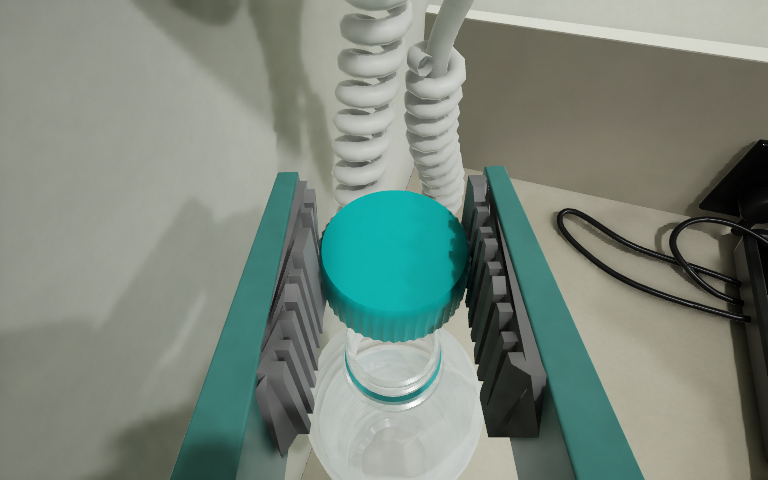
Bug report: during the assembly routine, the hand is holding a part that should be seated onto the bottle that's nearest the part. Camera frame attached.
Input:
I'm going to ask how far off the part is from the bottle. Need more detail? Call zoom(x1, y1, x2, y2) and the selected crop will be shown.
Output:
zoom(250, 150, 550, 450)
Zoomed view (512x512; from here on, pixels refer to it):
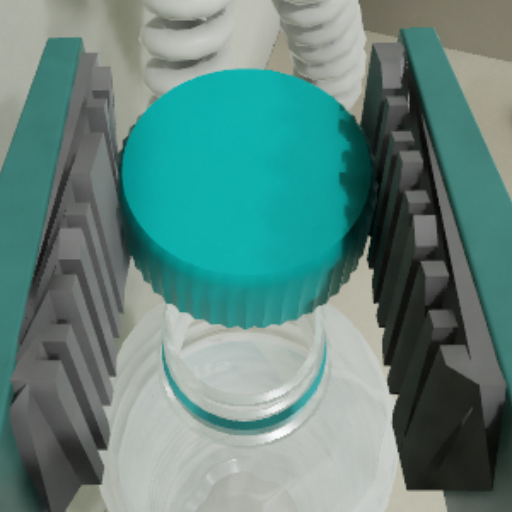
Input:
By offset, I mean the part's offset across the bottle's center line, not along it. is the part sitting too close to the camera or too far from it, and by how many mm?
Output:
too far from the camera, 1.7 mm
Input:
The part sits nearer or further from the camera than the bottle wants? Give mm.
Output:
Further, 1.7 mm.
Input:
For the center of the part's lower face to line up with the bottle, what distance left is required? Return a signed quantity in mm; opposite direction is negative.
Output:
+0.5
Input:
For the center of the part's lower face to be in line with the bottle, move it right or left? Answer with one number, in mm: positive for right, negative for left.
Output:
-0.5
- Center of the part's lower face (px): [245, 213]
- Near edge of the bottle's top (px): [244, 405]
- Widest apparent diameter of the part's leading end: 244 px
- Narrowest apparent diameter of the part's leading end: 212 px
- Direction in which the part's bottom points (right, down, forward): [0.02, 0.57, 0.82]
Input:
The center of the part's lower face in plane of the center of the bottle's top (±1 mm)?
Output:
No
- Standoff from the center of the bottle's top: 33.3 mm
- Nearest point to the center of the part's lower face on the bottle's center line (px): [242, 224]
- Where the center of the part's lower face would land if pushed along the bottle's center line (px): [246, 310]
